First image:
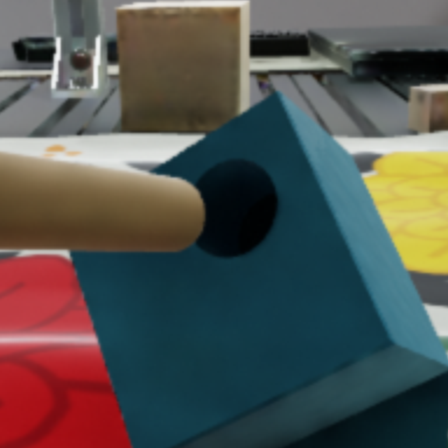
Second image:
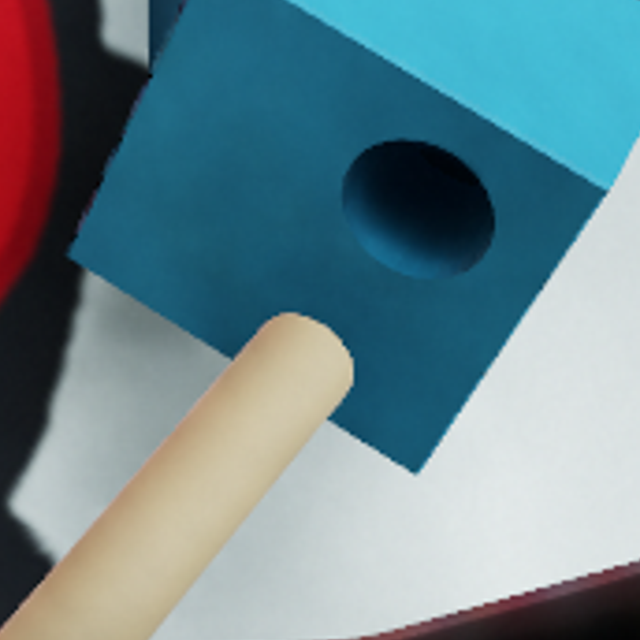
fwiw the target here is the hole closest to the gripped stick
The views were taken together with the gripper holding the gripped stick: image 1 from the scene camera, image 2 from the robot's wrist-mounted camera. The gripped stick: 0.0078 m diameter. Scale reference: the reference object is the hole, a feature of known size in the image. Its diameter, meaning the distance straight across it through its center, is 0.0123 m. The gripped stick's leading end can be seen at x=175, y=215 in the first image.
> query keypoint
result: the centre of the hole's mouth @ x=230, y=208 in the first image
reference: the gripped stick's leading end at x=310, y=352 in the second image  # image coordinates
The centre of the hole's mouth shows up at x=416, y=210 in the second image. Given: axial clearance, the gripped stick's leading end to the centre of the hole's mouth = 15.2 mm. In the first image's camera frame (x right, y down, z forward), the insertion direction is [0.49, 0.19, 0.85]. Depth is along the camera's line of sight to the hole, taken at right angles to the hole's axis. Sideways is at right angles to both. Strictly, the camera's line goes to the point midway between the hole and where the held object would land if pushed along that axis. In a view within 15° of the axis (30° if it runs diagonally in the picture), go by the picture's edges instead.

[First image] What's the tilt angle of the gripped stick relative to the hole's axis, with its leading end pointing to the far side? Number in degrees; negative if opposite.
5

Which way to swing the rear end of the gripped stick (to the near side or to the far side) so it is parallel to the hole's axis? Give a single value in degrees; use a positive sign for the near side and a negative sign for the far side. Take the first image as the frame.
-5

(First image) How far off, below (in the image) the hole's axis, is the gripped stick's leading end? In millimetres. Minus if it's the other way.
3.6

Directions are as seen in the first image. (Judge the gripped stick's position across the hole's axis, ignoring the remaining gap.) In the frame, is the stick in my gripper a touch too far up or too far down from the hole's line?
down

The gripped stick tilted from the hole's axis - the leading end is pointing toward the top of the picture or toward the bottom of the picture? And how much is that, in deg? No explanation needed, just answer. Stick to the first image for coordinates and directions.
up, 10°

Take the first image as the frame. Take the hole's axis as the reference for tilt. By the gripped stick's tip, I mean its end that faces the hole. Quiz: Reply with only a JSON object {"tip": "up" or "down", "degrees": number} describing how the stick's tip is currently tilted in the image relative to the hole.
{"tip": "up", "degrees": 10}

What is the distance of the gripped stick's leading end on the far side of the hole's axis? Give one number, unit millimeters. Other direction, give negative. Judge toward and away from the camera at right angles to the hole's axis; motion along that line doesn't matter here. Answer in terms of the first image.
-3.4

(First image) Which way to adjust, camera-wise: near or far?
Far.

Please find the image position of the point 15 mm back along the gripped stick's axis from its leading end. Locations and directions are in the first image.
x=93, y=208

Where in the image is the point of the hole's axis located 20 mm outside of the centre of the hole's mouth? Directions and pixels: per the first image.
x=143, y=159

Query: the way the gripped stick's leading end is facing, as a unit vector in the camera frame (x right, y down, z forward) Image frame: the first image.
[0.50, -0.01, 0.87]

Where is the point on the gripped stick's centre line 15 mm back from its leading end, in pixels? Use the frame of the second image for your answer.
x=202, y=482

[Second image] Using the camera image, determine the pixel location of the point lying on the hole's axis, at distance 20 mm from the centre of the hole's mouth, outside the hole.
x=323, y=350

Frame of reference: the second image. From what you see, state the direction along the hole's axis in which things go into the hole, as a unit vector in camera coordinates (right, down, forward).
[0.44, -0.49, 0.75]

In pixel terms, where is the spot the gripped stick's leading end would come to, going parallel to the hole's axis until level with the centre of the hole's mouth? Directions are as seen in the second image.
x=381, y=247

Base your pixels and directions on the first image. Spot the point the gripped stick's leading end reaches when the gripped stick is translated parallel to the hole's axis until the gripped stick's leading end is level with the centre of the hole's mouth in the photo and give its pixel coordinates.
x=238, y=246

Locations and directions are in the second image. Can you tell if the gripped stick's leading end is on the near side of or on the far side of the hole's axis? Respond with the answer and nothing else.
far side

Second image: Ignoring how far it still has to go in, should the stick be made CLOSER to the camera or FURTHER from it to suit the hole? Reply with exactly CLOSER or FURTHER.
CLOSER
